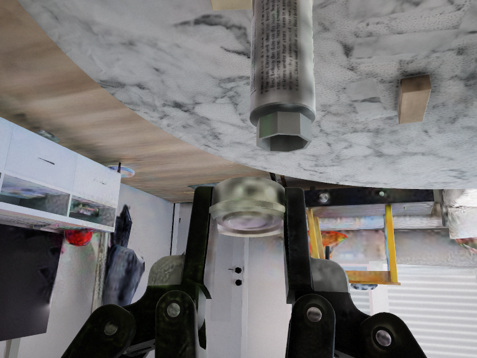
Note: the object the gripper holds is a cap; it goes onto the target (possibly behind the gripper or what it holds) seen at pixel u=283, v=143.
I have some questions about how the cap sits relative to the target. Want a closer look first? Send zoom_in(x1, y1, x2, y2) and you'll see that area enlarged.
zoom_in(150, 40, 390, 280)
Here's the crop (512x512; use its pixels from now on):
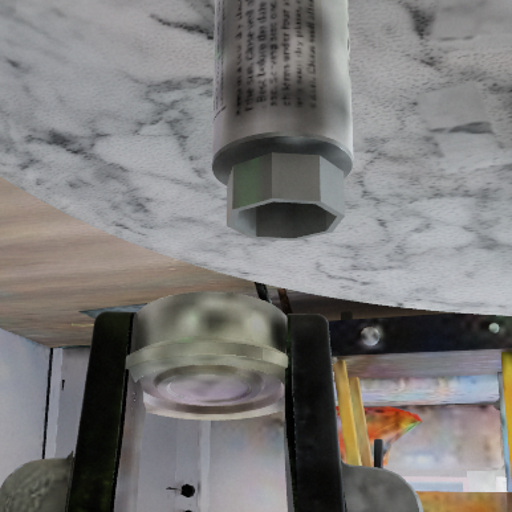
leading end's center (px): (210, 324)
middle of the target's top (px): (284, 221)
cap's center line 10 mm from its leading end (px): (209, 375)
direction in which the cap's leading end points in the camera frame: [0.03, -0.90, 0.43]
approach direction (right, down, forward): [0.03, -0.96, 0.27]
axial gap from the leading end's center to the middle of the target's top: 23.0 mm
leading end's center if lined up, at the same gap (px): (285, 333)
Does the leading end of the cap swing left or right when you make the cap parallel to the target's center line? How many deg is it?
0 degrees
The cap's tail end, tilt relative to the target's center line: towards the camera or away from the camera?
towards
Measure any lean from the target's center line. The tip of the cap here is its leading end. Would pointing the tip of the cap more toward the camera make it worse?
No
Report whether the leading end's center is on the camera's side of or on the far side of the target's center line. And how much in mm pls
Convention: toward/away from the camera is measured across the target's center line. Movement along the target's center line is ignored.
7.3 mm to the camera's side
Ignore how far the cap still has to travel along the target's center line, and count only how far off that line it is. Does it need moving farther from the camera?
Yes.
